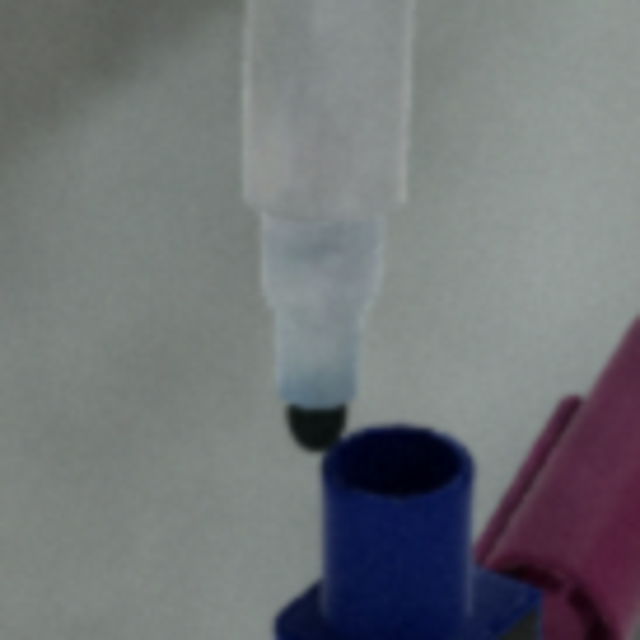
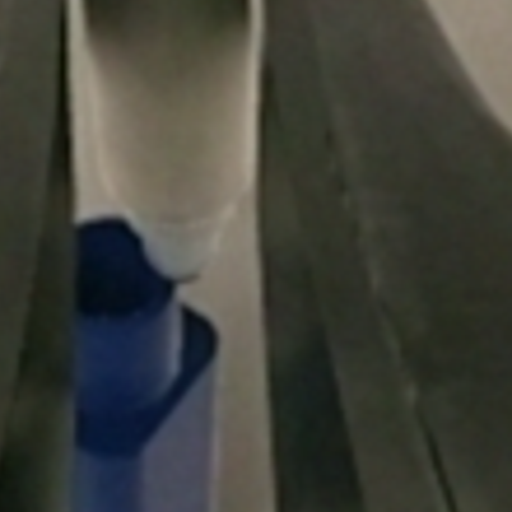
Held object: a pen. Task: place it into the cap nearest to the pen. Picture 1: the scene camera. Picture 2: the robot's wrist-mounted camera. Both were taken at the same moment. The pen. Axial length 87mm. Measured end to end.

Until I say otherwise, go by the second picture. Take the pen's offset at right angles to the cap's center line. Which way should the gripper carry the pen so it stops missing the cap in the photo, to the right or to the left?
It should carry it to the left.

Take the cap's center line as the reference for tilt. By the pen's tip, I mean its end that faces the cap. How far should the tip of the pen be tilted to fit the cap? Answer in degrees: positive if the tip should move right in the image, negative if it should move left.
-2°

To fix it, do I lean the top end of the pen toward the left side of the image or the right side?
Right side

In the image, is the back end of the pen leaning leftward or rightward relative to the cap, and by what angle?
Leftward, 2°

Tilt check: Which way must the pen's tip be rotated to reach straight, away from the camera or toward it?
The tip must be rotated 10° toward the camera.

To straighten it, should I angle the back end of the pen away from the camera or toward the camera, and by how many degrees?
Away from the camera, 10 degrees

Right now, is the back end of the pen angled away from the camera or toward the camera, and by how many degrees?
Toward the camera, 10 degrees
